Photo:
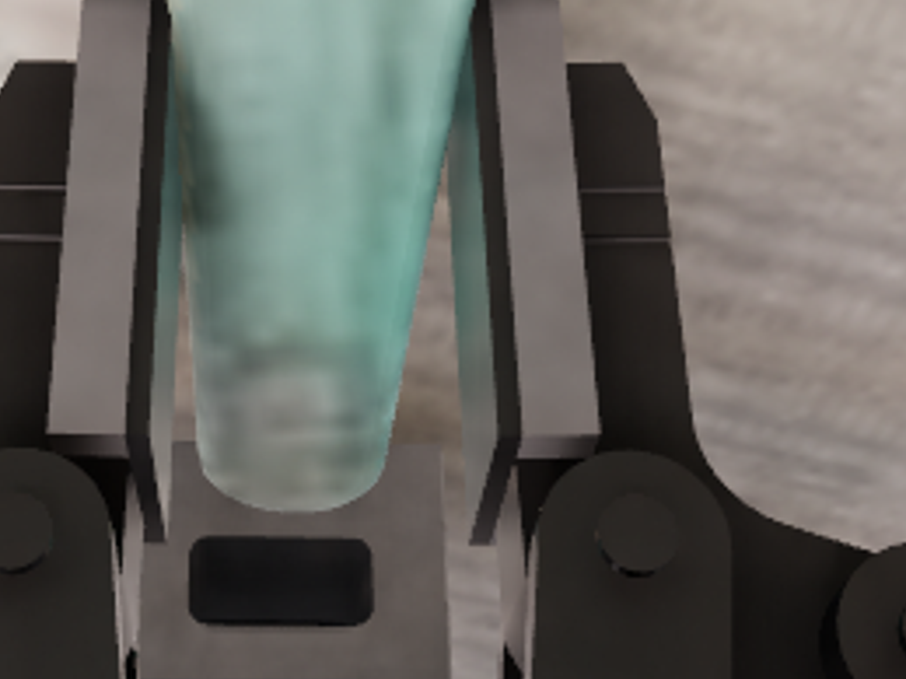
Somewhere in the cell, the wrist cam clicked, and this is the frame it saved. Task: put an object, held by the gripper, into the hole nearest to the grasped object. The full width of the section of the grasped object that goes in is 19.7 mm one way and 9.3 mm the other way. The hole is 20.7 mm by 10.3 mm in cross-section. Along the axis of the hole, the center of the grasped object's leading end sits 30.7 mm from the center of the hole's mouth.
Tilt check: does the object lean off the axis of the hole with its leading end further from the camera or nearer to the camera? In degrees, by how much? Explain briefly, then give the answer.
Leading end at [291, 480]
50 mm back along its center line: [312, 111]
If it were straight, that would be at [318, 239]
The difference has a component of 136.9 px further from the camera
At about 11.24 px/mm, that's 136.9 / 11.24 = 12.2 mm
Its back end leans asin(12.2 / 50) = 14° that way, so its leading end points nearer to the camera
So: Nearer, 14°

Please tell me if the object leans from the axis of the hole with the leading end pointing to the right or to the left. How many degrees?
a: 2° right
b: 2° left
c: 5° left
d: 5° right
a
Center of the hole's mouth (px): [280, 580]
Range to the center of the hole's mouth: 21.8 cm
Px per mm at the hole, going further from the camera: 8.6
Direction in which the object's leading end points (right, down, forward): [-0.03, 0.68, 0.73]
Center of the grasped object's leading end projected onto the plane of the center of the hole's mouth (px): [281, 579]
